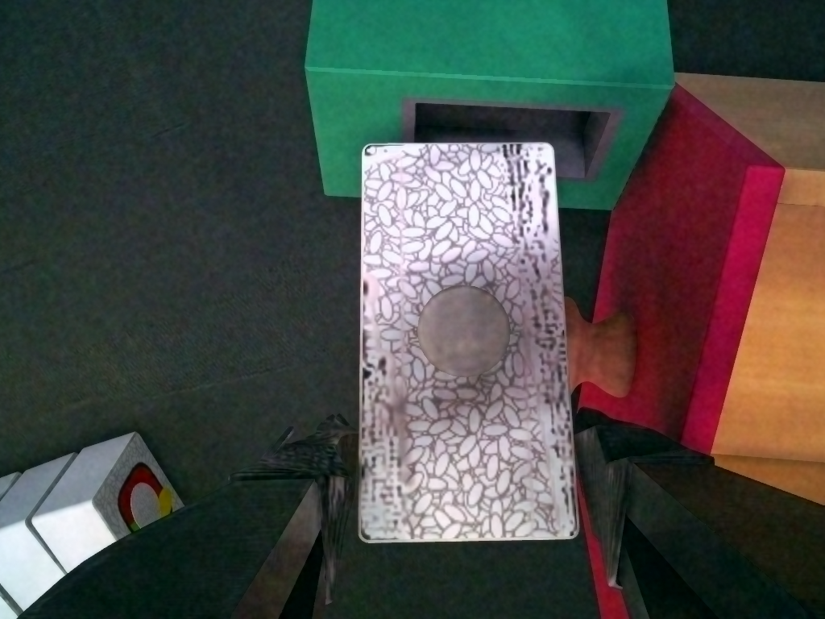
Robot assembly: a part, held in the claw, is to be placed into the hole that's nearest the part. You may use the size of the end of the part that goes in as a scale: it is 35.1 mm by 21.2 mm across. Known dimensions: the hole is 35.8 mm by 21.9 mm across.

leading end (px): (454, 163)
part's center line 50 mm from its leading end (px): (461, 423)
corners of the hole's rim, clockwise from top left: (415, 102), (611, 112), (585, 178), (412, 169)
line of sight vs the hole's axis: 54.9°
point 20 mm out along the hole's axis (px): (505, 233)
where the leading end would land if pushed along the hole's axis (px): (455, 143)
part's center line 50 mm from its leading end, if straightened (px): (446, 413)
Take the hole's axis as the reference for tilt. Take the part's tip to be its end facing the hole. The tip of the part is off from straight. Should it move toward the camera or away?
away
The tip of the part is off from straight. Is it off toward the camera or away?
toward
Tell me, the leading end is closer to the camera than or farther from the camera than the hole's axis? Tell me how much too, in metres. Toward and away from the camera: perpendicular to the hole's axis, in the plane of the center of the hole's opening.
0.000 m
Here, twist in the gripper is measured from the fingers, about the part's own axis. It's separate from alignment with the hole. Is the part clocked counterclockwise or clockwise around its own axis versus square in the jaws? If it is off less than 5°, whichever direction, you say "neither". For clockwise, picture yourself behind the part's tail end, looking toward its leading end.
neither
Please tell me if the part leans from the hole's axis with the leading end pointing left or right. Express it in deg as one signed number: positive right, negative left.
-2.9
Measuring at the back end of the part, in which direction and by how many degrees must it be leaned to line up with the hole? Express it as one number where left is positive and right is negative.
+2.9°
